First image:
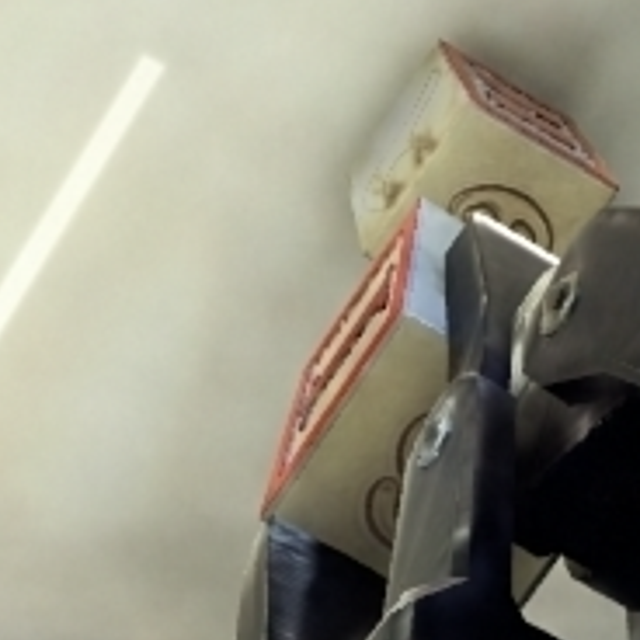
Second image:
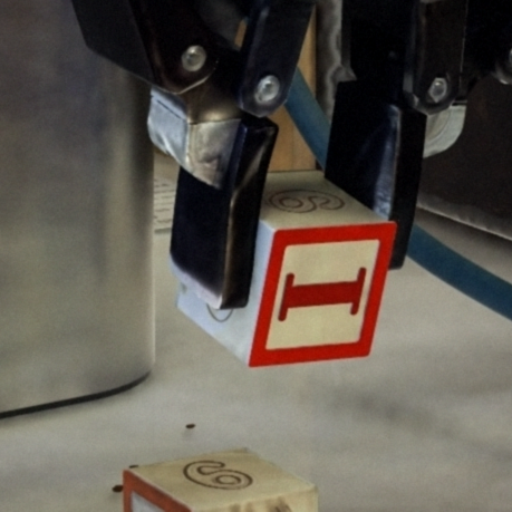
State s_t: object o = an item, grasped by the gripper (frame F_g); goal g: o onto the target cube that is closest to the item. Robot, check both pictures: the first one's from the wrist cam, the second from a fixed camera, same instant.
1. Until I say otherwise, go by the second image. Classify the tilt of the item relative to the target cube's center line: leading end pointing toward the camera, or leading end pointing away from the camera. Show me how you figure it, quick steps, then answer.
Leading end at (270, 331)
20 mm back along its center line: (287, 241)
If it were straight, that would be at (271, 237)
The difference has a component of 2.6 px toward the camera
At about 1.21 px/mm, that's 2.6 / 1.21 = 2.1 mm
Its tail end leans asin(2.1 / 20) = 6° that way, so its leading end points away from the camera
So: away
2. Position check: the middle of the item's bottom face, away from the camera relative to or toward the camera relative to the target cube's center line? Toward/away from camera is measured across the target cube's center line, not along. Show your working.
The second image: leading end at (270, 331), target cube at (219, 477)
The first image: leading end at (458, 342), target cube at (495, 221)
Let g be the gap along the axis, d the offset away from the second image's camera, and s the offset to the right in the second image
s ≈ 10.6 mm
In the second image it looks 29.7 mm out along the axis: 0.94 g + 0.33 d = 29.7
In the first image it looks 12.1 mm out along the axis: 0.47 g + 0.88 d + 0.05 s = 12.1
Solving: g = 33.2 mm, d = -4.6 mm
So: toward
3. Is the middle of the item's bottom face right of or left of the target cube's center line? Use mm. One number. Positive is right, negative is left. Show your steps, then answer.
Leading end at (270, 331), target cube at (219, 477)
Gap along the axis ≈ 33.0 mm
Pushed straight on, it lands at (270, 484)
Its miss has a component of 50.7 px right
Scale that way ≈ 4.8 px/mm
Offset = 50.7 / 4.8 = 10.6 mm
So: 10.6
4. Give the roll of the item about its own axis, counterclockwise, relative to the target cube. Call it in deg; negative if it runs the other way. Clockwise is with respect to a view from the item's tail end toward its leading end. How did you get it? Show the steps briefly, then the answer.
Across its leading end, its midline runs from (209, 336) to (330, 327)
Matched to the target cube, that would run from (208, 335) to (331, 327)
So it's rolled about 1° counterclockwise
So: 1
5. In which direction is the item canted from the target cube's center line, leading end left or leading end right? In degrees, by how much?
left, 9°
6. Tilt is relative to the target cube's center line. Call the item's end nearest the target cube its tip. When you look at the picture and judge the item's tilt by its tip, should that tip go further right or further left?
The tip should go further right.
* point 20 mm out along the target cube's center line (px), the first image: (522, 283)
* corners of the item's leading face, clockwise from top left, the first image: (420, 193), (617, 315), (493, 485), (298, 370)
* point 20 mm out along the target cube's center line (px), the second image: (219, 385)
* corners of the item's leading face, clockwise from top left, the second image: (172, 306), (292, 297), (371, 357), (248, 368)
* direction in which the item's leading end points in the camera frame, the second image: [-0.15, 0.93, 0.33]
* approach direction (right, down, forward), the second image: [0.01, 0.97, 0.23]
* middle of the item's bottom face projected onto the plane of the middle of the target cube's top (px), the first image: (423, 230)
